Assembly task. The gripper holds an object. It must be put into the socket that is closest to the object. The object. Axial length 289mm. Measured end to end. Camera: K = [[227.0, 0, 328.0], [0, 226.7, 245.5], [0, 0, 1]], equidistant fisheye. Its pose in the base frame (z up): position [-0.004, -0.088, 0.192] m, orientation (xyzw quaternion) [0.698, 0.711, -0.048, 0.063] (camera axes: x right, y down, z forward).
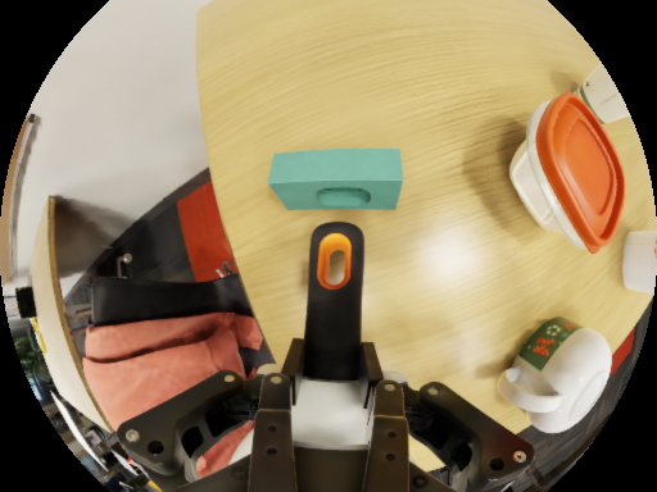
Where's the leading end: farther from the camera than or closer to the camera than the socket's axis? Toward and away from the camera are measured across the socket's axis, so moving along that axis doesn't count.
farther
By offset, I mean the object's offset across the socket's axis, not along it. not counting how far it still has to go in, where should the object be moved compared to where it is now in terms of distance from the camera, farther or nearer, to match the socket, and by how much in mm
nearer, 11.0 mm
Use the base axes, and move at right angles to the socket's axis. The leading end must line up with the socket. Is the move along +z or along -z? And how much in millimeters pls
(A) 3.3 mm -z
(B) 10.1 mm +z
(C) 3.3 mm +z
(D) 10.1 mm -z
B
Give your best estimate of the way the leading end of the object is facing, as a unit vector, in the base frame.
[-0.95, -0.01, -0.32]
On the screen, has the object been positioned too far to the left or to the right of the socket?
It has been positioned too far to the left.
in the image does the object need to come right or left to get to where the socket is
right
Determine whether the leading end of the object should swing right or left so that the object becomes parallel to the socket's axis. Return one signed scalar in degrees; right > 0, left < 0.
1
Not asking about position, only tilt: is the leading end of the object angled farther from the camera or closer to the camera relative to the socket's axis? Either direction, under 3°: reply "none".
none
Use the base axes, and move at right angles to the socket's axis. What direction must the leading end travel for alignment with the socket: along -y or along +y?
+y
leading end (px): (338, 224)
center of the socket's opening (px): (343, 197)
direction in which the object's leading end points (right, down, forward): [0.05, -0.95, 0.29]
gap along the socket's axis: 16.2 mm
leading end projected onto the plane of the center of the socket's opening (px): (339, 204)
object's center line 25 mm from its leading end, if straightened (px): (336, 259)
